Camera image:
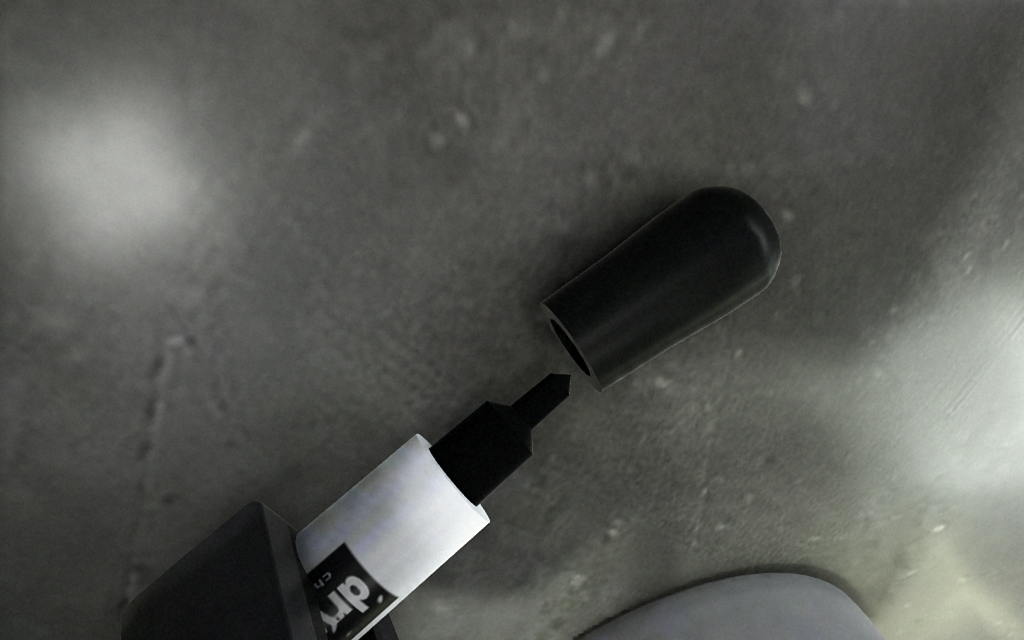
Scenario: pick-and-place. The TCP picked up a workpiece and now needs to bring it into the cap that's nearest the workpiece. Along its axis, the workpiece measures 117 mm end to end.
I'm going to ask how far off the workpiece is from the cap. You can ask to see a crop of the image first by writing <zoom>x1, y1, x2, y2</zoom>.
<zoom>270, 220, 690, 640</zoom>
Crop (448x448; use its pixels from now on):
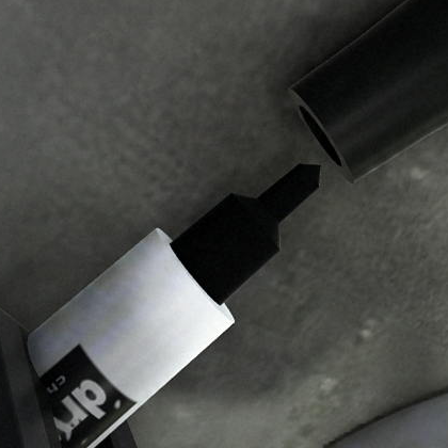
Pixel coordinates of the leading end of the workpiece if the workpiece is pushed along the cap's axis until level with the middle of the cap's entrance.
[342, 150]
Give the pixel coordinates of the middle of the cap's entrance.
[320, 135]
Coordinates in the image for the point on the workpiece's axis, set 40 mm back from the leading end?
[75, 378]
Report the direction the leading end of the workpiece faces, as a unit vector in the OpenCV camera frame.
[0.76, -0.64, 0.12]
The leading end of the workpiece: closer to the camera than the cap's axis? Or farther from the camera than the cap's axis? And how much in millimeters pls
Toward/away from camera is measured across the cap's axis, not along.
Closer, 10 mm
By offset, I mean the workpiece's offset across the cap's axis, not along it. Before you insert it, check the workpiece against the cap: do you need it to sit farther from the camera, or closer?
Farther
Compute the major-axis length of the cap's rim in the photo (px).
74 px
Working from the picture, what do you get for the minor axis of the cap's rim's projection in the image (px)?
10 px
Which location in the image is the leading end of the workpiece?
[321, 165]
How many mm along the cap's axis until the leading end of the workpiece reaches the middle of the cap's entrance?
3 mm
